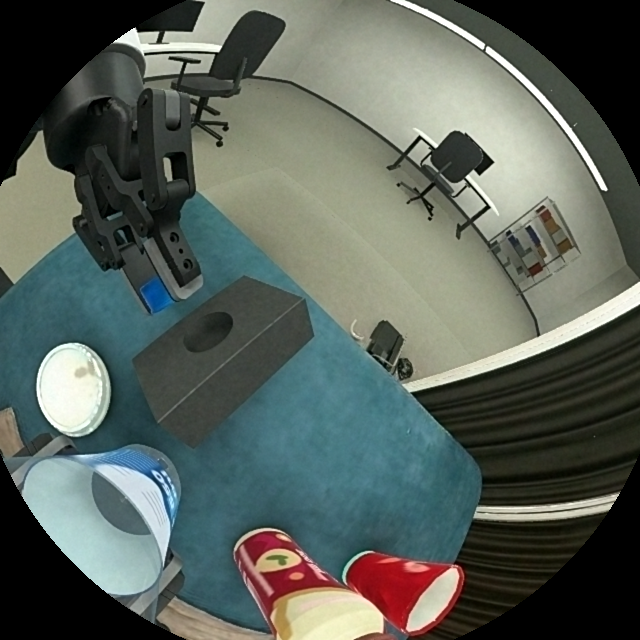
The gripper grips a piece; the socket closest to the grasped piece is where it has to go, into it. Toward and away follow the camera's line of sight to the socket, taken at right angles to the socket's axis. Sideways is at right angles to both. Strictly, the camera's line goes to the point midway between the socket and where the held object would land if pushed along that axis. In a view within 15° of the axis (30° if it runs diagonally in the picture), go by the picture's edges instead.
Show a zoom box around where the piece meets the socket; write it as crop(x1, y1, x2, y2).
crop(120, 250, 260, 390)
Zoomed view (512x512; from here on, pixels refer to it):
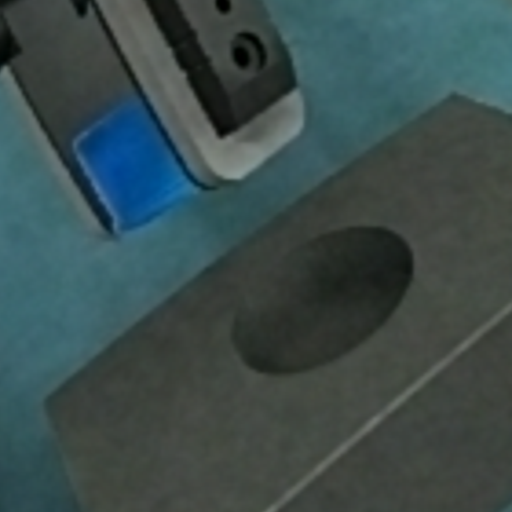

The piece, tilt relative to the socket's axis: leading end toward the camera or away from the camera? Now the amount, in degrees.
Toward, 18°

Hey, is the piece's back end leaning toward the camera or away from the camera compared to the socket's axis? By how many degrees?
Away, 18°

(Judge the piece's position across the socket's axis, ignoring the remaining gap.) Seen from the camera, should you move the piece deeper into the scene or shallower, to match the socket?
Shallower
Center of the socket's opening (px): (319, 294)
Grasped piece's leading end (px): (195, 182)
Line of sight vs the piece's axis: 86°
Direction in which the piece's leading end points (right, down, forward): [0.38, 0.81, 0.44]
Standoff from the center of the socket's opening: 20 mm
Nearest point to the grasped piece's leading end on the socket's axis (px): (263, 196)
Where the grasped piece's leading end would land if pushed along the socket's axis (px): (249, 272)
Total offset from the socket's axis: 21 mm
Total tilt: 18°
